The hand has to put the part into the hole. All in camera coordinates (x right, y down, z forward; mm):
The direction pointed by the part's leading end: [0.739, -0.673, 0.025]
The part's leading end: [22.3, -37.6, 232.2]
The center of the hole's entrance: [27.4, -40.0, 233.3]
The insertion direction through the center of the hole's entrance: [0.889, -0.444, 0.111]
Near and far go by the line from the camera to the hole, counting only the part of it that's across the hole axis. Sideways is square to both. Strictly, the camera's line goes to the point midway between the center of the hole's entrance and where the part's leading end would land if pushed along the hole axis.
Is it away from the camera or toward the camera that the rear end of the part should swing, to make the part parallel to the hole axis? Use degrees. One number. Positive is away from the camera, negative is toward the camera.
-3.2
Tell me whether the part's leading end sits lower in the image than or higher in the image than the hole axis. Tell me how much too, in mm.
0 mm
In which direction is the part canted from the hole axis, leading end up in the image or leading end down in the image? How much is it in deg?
16.2° up
